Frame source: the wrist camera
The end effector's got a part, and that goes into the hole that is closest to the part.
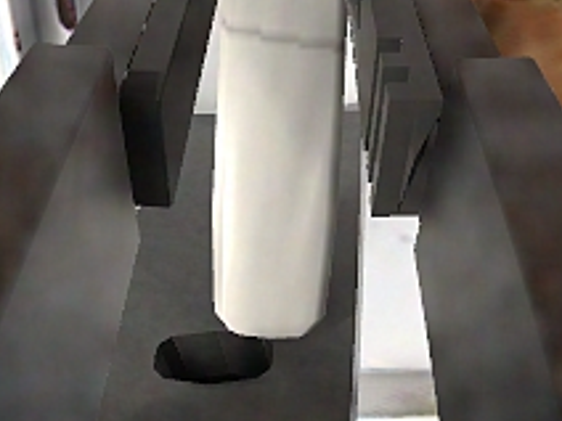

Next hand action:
Tilt the part's back end 13° left and 12° toward the camera, pivoting on its leading end. Shift the part 11.3 mm left and 3.2 mm away from the camera. Then slide it straight in.
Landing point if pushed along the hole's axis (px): [274, 355]
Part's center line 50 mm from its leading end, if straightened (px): [222, 122]
